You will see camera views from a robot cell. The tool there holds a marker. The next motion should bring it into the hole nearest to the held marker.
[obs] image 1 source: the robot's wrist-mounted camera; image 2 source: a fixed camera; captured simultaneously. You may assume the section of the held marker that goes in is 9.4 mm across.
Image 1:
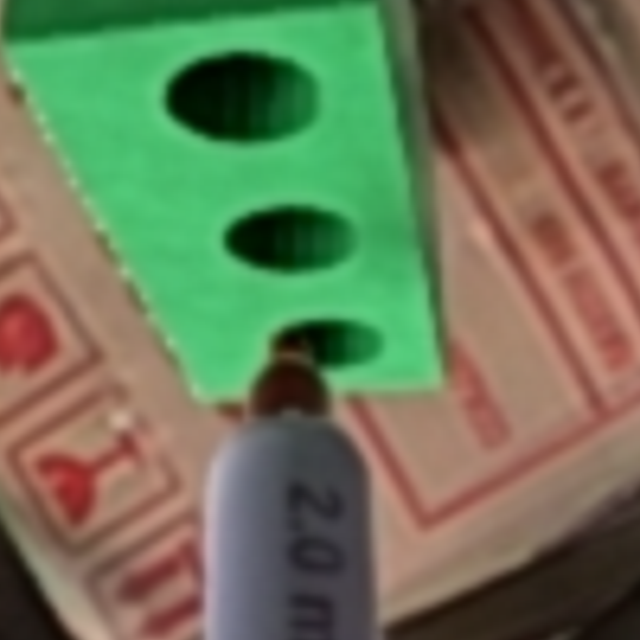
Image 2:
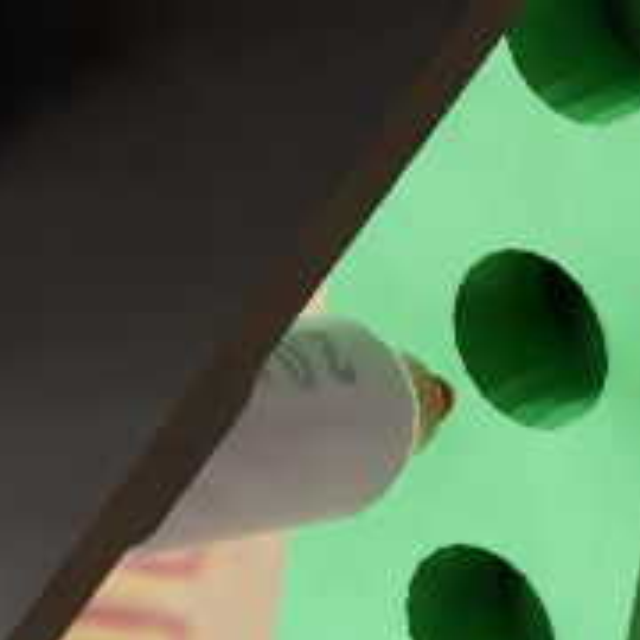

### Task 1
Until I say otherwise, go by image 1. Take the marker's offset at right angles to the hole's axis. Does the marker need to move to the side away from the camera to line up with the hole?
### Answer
No

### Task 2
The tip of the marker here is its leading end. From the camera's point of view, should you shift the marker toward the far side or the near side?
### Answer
The near side

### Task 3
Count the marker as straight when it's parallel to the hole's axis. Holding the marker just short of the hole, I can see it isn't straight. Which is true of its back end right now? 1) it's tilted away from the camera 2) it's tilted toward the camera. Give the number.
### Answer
2
